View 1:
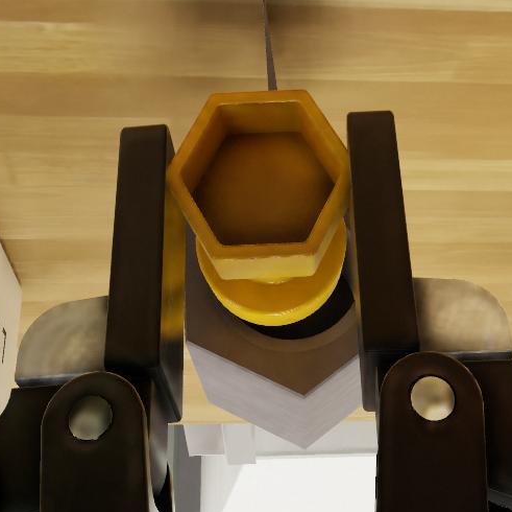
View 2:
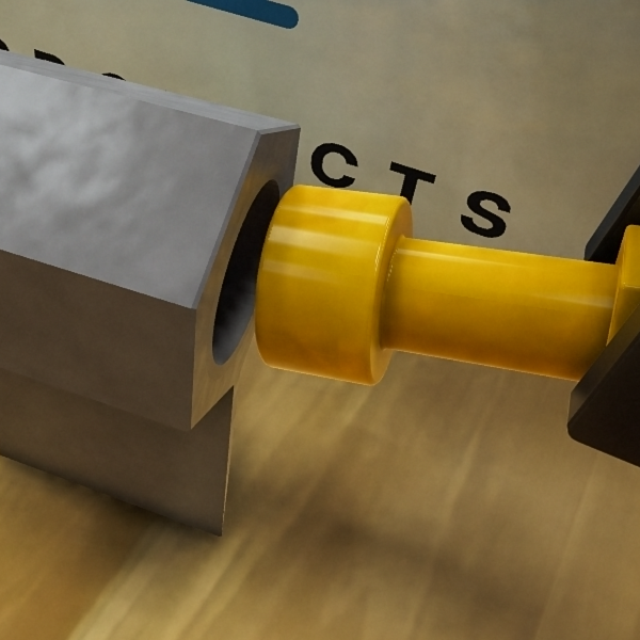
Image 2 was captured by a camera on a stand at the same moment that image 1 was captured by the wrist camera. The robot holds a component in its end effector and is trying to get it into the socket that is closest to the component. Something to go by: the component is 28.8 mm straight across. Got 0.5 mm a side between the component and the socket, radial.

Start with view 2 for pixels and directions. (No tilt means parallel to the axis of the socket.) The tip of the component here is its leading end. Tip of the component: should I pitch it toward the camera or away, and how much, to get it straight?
Toward, 6°

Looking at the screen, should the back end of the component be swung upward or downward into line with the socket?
downward

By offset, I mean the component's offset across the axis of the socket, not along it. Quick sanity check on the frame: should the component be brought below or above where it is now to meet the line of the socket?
Below

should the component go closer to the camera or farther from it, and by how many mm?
closer to the camera, 3.5 mm
